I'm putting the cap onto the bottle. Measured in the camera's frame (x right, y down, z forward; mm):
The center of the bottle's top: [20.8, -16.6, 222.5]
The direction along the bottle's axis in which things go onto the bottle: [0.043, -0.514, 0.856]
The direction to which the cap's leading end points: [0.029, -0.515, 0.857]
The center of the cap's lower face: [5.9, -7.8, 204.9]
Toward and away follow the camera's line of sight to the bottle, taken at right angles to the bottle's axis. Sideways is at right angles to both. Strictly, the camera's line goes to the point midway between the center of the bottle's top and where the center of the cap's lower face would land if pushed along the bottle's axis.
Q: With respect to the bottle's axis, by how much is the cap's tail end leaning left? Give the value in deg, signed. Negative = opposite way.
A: -1

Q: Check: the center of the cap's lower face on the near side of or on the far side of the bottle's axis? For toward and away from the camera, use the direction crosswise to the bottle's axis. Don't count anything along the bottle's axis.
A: near side

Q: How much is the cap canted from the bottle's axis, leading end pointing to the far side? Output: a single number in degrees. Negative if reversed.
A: 0

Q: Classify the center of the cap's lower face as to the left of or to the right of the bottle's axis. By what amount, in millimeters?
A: 14.0 mm left
